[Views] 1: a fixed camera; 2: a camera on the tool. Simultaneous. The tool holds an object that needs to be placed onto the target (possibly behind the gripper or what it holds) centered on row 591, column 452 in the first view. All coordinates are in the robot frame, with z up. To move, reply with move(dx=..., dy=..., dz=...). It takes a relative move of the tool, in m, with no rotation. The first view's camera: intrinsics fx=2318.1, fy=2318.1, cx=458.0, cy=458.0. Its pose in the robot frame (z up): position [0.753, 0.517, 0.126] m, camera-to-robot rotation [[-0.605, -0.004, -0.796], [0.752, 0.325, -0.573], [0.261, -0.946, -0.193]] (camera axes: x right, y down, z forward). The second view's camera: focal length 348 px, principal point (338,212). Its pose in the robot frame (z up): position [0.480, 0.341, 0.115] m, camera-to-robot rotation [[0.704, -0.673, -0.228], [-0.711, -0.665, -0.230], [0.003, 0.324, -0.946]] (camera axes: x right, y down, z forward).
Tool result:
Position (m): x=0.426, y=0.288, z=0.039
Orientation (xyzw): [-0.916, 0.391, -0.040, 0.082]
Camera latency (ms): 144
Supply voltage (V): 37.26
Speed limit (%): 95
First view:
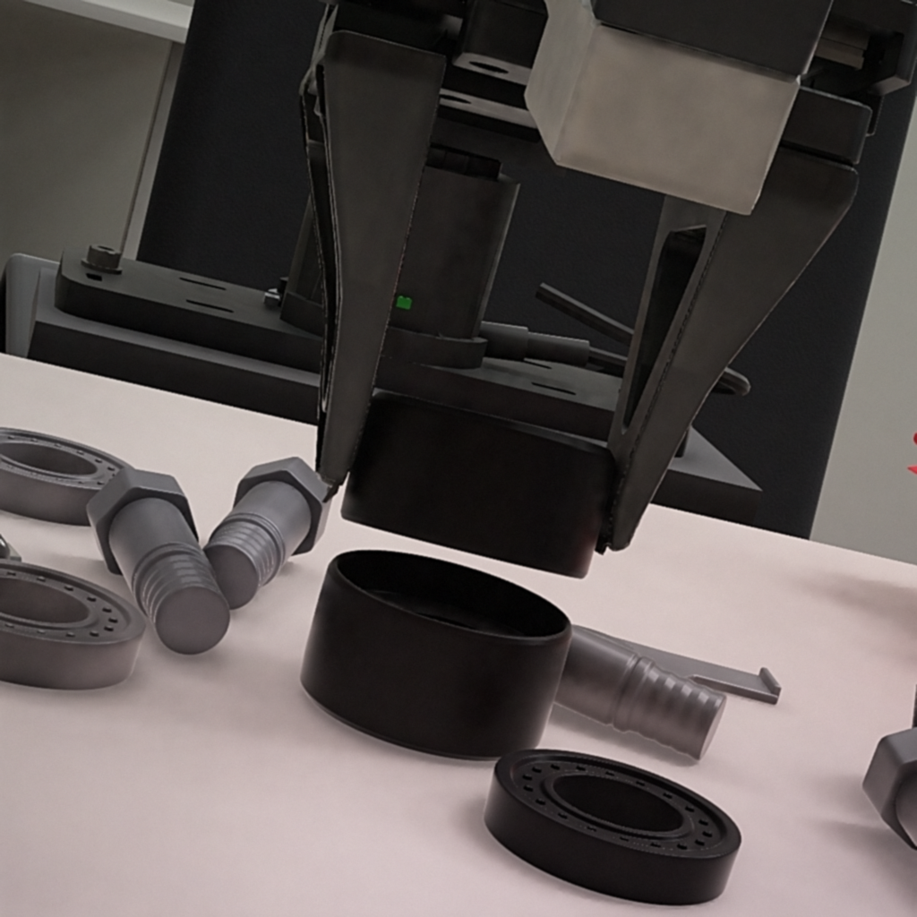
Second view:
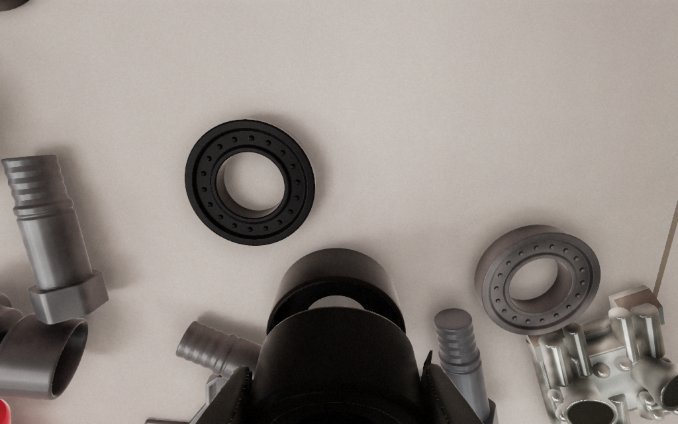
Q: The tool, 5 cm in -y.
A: move(dx=0.000, dy=-0.050, dz=0.000)

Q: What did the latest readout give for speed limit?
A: 95%
